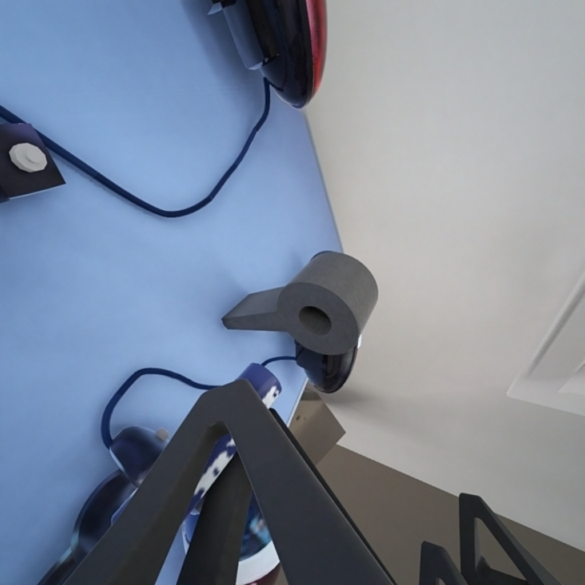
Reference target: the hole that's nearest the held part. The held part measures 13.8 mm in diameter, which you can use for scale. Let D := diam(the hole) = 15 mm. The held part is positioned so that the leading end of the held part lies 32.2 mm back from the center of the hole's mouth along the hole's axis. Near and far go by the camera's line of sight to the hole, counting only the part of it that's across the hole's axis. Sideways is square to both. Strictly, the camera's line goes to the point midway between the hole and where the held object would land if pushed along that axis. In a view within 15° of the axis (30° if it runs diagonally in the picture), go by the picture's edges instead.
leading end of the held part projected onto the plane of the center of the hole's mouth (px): (310, 317)
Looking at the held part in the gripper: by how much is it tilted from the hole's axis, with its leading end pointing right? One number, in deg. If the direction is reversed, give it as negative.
2.5
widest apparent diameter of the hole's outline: 36 px
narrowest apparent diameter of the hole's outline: 24 px
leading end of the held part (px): (267, 374)
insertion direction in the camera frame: [0.49, -0.53, 0.69]
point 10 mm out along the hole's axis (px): (303, 336)
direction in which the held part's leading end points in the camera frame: [0.57, -0.59, 0.57]
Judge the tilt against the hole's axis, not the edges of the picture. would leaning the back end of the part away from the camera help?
no
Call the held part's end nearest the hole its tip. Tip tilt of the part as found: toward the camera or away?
As found, the tip is tilted 8.8° toward the camera.
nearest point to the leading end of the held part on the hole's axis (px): (272, 378)
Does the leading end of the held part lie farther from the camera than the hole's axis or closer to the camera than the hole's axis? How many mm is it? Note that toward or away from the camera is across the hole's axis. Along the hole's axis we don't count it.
0.2 mm closer
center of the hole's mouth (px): (314, 320)
